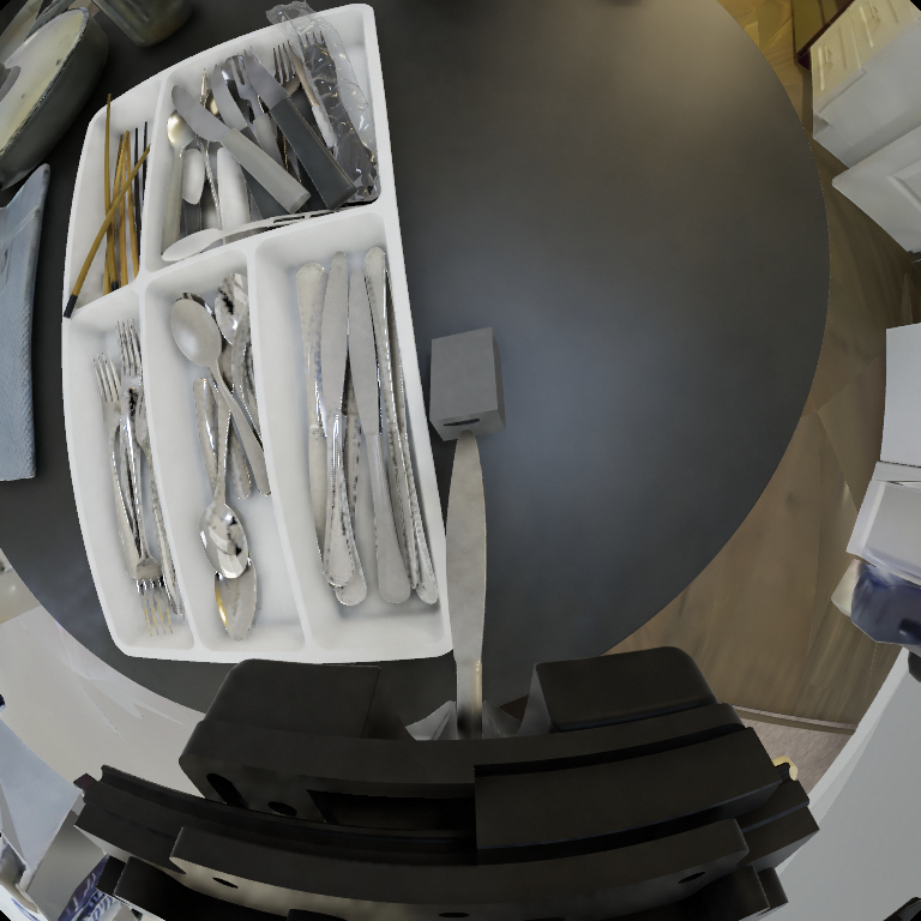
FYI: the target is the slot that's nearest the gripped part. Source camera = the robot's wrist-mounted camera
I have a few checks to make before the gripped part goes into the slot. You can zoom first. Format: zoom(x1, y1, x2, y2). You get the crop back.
zoom(400, 380, 570, 550)
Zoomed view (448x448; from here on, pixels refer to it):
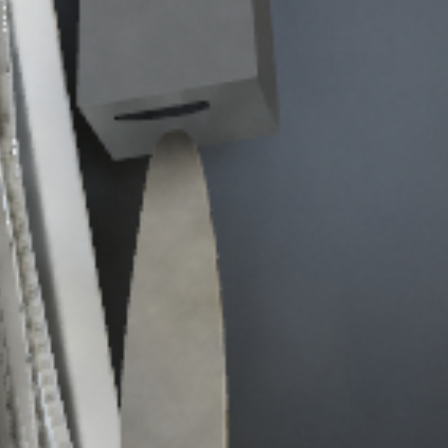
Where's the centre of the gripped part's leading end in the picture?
(173, 130)
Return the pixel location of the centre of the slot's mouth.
(162, 113)
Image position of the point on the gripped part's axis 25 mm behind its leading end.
(175, 239)
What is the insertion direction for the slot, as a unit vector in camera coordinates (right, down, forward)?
[-0.02, -0.89, 0.46]
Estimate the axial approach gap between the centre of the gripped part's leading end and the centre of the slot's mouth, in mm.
2
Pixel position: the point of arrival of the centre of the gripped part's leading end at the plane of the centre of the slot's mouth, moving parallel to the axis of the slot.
(173, 120)
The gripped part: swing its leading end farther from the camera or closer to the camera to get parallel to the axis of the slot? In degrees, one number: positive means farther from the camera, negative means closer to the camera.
-8
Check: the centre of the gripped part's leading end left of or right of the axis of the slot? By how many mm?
2 mm right
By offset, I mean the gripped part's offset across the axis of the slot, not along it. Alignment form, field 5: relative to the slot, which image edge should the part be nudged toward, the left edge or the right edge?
Left edge
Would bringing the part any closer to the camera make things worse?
No
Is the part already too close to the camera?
No
